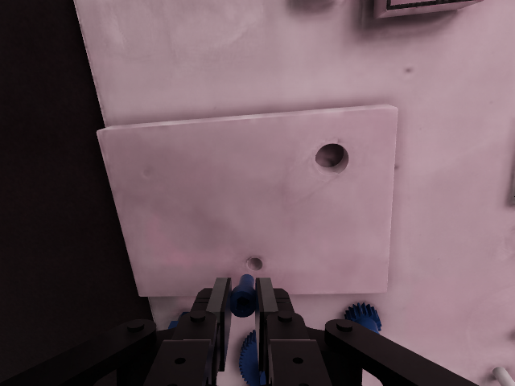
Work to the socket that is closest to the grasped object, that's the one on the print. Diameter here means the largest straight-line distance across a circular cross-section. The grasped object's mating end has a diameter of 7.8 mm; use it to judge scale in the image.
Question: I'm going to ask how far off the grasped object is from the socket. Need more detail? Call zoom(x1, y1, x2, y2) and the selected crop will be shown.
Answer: zoom(200, 220, 310, 330)
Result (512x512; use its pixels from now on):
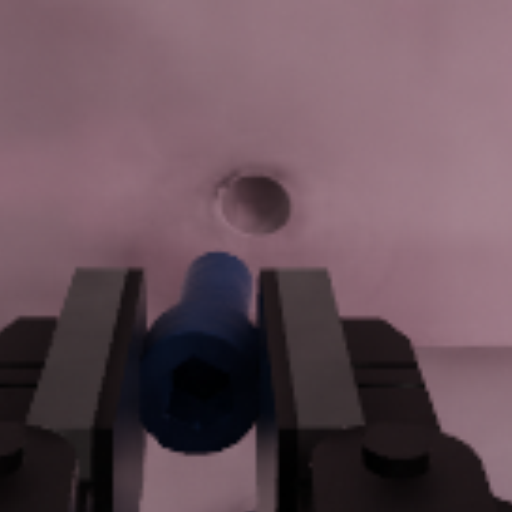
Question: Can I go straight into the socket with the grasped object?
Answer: Not yet. Tilt the grasped object's rear end 14° away from the camera, pivoting on its leading end. Shift the grasped object 0.0026 m right and 0.0017 m away from the camera. Then push it straight in.
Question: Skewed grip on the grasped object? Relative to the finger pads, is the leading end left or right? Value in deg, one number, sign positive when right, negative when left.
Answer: +4
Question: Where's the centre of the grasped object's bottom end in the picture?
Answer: [218, 283]
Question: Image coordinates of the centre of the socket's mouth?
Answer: [255, 206]
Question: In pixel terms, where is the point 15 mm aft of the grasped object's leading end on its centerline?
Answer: [207, 341]
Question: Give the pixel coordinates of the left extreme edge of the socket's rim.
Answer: [221, 200]
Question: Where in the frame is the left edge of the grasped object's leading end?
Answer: [184, 276]
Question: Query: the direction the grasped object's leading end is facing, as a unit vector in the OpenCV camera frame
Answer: [0.05, -0.12, 0.99]
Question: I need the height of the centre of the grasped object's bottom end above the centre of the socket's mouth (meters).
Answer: 0.0187
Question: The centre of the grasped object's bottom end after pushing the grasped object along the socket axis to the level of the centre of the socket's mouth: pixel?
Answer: [237, 190]
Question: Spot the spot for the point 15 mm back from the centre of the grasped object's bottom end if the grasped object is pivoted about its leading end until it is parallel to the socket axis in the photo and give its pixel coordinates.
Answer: [200, 373]
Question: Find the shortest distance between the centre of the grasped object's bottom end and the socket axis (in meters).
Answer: 0.0031
